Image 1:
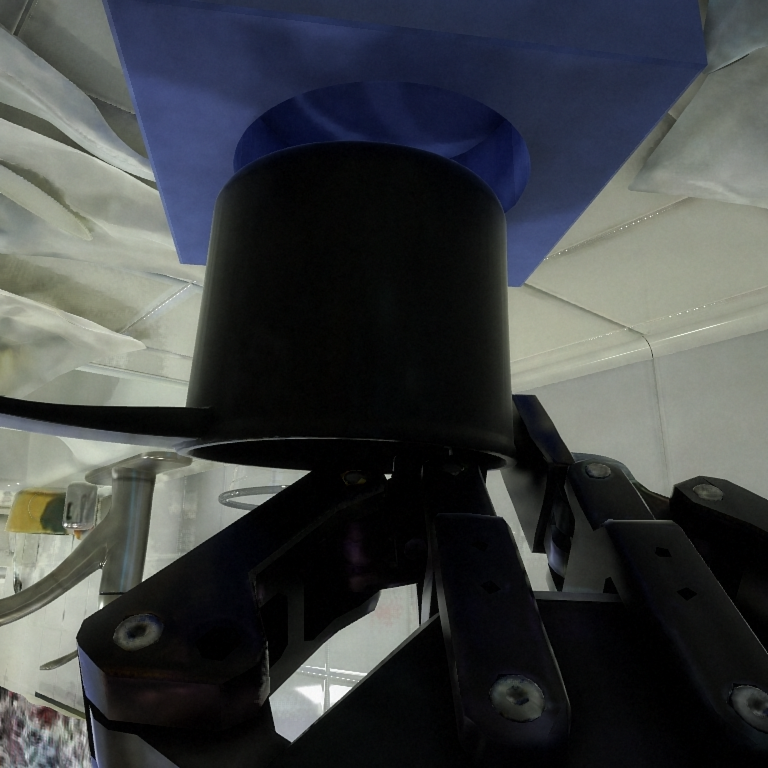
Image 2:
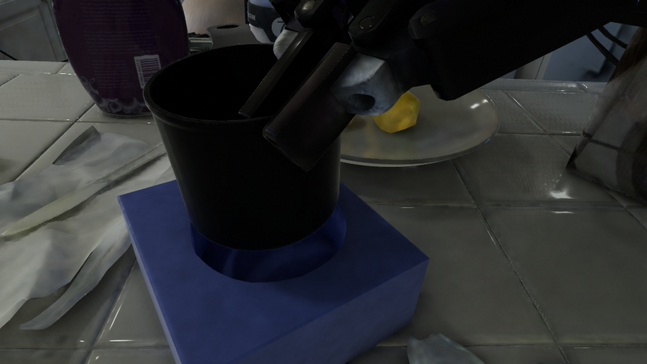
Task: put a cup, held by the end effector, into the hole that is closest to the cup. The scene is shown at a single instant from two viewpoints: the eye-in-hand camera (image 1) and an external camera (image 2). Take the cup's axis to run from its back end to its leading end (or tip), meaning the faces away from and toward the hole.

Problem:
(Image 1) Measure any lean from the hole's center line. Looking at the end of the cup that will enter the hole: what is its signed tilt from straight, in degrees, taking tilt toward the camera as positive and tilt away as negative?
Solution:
3°

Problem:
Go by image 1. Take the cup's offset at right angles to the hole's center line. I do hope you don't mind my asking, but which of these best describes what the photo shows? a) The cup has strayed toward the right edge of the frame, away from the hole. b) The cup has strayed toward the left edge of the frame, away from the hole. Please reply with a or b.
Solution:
b

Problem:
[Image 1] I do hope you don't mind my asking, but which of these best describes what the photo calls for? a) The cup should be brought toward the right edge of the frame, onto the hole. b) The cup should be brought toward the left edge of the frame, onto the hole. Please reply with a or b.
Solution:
a

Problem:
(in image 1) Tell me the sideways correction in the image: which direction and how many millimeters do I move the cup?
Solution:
Right, 5.4 mm

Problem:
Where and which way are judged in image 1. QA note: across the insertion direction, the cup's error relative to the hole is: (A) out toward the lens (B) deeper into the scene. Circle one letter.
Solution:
A

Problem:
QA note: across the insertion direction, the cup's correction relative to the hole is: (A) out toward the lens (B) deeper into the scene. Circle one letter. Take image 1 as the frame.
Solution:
B
